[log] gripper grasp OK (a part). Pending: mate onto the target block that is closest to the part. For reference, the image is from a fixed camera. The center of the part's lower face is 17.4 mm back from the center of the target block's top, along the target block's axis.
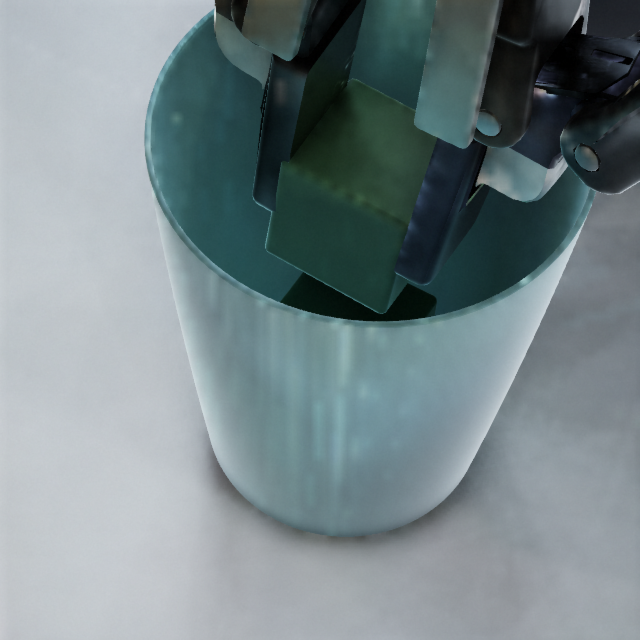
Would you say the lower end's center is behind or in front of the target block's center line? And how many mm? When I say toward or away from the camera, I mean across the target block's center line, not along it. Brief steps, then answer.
Lower end at (356, 240), target block at (349, 312)
Gap along the axis ≈ 17.4 mm
Pushed straight on, it lands at (350, 297)
Its miss has a component of 14.3 px away from the viewer
Scale that way ≈ 4.22 px/mm
Offset = 14.3 / 4.22 = 3.4 mm
So: 3.4 mm behind
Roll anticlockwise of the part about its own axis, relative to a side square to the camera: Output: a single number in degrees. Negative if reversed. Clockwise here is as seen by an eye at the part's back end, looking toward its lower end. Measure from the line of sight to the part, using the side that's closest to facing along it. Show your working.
Across its lower end, its midline runs from (297, 208) to (416, 273)
Square to the camera, that would run from (289, 224) to (423, 257)
So it's rolled about 19° clockwise
So: -19
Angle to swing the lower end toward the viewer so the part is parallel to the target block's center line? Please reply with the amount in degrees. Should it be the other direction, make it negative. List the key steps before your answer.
If it were straight, the part would be seen about 39° from end-on
It's seen about 40° from end-on
Its back end leans 40 - 39 = 1° away from the viewer, so its lower end points toward the viewer
So: -1
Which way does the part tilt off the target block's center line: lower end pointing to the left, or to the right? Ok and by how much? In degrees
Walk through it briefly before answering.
Lower end at (356, 240)
20 mm back along its center line: (374, 169)
If it were straight, that would be at (363, 169)
The difference has a component of 10.4 px to the right
At about 5.71 px/mm, that's 10.4 / 5.71 = 1.8 mm
Its back end leans asin(1.8 / 20) = 5° that way, so its lower end points to the left
So: 5° left
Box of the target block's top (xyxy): [256, 239, 440, 389]
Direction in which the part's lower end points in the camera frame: [-0.14, 0.59, 0.79]
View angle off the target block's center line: 37°
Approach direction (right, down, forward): [-0.05, 0.59, 0.80]
